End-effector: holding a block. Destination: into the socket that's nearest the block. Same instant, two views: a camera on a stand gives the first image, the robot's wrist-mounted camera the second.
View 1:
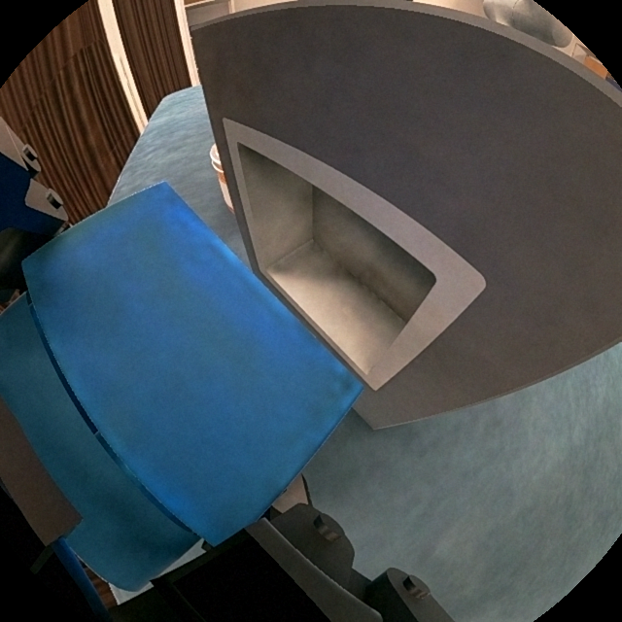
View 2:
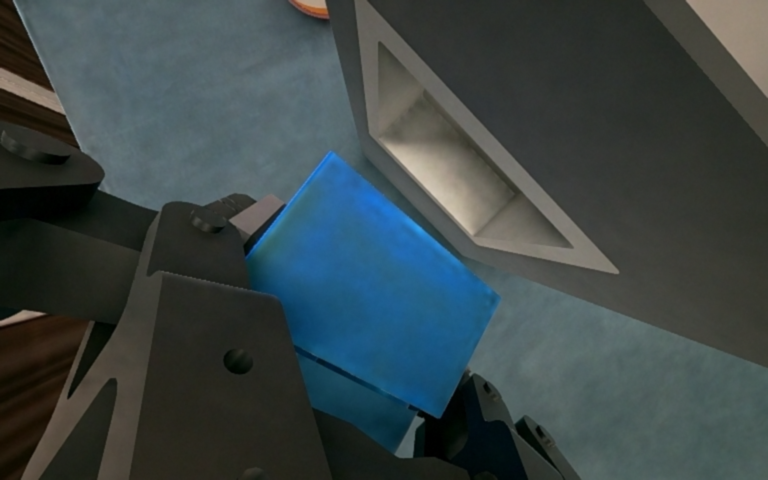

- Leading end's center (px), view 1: (228, 329)
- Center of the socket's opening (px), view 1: (310, 271)
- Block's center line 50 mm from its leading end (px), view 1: (94, 444)
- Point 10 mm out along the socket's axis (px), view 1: (285, 289)
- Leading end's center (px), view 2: (382, 235)
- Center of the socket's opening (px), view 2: (443, 175)
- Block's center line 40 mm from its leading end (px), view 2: (316, 333)
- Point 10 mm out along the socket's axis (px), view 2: (423, 194)
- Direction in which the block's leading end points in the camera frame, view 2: [0.54, -0.81, 0.22]
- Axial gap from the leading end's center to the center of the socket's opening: 31 mm
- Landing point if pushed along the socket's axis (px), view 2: (443, 174)
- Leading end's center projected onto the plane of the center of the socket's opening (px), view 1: (310, 270)
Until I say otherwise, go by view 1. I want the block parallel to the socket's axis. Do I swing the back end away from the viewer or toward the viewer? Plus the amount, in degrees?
Away, 18 degrees
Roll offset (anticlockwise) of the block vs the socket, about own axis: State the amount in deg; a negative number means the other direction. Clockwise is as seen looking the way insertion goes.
-16
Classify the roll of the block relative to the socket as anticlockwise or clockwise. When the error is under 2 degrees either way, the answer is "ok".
Clockwise
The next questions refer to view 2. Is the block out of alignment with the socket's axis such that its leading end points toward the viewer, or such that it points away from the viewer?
Away
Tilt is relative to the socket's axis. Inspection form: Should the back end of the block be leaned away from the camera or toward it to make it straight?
The back end should be leaned 15° away from the camera.
